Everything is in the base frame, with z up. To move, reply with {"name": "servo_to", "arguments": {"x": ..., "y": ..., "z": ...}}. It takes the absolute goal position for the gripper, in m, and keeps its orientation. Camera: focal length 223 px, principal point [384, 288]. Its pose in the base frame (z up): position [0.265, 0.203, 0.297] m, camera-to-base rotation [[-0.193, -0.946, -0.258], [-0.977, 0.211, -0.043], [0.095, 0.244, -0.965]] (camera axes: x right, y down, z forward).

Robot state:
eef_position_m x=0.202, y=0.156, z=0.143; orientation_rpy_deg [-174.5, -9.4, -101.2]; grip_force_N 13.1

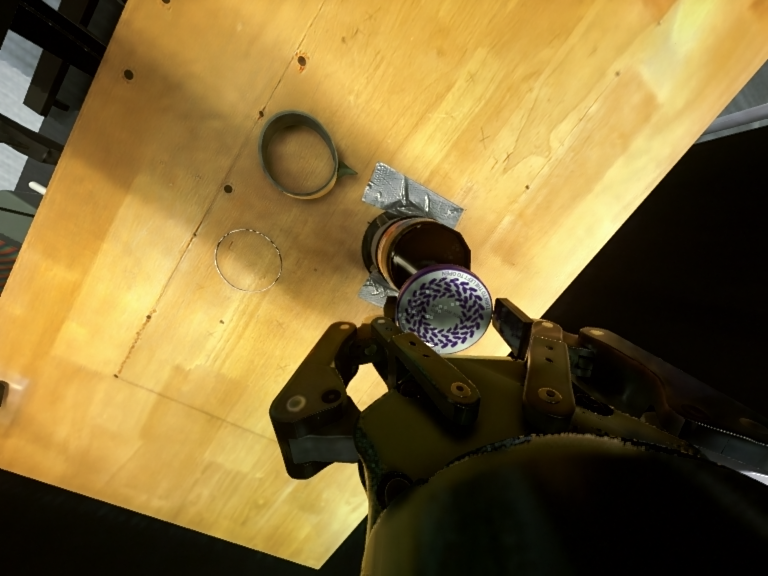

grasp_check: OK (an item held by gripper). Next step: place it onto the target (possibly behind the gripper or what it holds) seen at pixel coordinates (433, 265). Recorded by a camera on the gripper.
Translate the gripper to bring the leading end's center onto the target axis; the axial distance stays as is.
{"name": "servo_to", "arguments": {"x": 0.232, "y": 0.154, "z": 0.143}}
